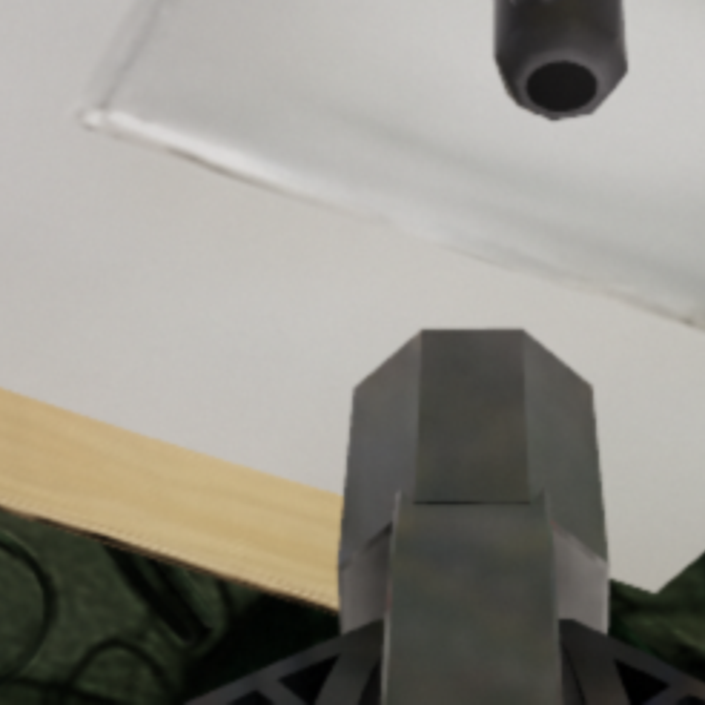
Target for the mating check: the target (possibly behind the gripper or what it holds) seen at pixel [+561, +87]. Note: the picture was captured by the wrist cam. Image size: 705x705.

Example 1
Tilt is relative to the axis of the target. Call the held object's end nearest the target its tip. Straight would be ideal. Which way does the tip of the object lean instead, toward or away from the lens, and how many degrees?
Away from the lens, 17°
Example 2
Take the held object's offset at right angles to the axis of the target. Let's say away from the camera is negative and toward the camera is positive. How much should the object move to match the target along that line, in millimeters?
+23.4 mm
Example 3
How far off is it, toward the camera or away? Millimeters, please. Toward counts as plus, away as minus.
-23.4 mm
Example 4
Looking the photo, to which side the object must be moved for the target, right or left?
Right
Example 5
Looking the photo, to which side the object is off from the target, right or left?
Left
